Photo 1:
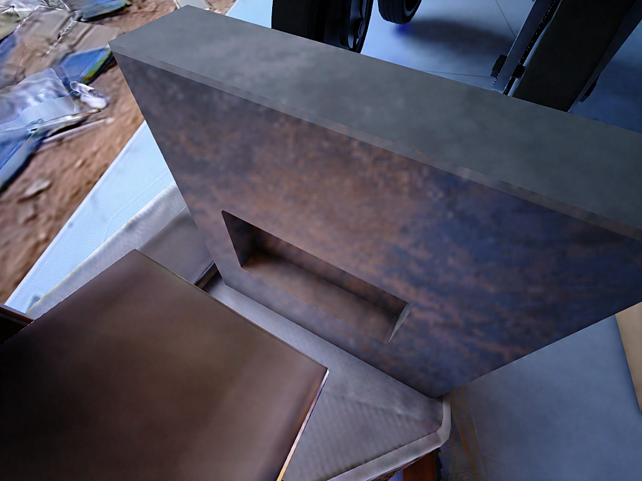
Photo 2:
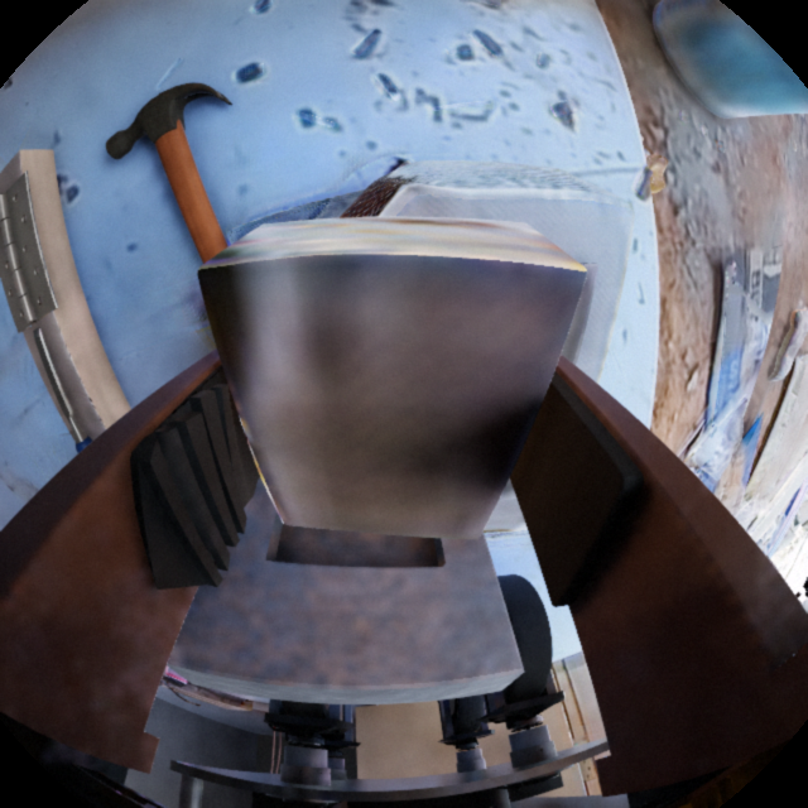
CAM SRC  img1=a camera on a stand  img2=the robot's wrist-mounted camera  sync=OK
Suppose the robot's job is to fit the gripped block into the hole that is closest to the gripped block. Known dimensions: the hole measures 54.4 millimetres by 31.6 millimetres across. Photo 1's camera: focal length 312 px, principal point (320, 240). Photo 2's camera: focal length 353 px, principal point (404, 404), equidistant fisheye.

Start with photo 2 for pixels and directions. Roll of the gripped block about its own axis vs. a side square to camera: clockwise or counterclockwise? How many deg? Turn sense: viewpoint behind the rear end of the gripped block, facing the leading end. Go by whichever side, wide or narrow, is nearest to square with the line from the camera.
Clockwise, 2°
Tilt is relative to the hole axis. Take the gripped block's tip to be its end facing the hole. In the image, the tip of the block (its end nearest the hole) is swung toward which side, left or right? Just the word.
right
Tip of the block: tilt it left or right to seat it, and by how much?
Left by 2°
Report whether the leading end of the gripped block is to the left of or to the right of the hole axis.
Right
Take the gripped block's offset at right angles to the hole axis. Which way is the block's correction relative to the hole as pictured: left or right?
Left
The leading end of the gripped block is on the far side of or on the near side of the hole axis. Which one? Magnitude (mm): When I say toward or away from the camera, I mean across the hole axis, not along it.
Near side, 7.5 mm
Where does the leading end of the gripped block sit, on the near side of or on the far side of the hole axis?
Near side
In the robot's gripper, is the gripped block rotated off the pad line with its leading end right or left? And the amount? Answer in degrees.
Left, 1°
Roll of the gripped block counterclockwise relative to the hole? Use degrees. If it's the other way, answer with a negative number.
-4
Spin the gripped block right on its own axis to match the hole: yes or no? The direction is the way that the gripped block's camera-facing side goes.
Yes
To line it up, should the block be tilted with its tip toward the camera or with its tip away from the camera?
Tilt it 11° with its tip toward the camera.
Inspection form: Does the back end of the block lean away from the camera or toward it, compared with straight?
The back end leans 11° toward the camera.
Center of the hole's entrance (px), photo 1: (309, 281)
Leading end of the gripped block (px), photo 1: (228, 327)
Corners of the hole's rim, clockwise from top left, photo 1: (219, 208), (416, 302), (386, 344), (241, 267)
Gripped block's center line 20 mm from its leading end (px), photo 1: (162, 410)
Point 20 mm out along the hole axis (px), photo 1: (269, 343)
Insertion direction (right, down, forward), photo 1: [0.48, -0.71, 0.51]
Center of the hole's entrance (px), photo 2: (355, 528)
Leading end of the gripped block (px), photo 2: (384, 496)
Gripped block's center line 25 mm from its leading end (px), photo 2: (385, 429)
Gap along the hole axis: 22.9 mm
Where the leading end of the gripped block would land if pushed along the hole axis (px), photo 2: (382, 547)
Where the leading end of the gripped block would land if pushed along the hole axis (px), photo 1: (282, 254)
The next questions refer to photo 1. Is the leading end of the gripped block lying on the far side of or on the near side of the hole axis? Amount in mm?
Near side, 4.6 mm
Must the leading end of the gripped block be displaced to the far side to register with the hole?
Yes
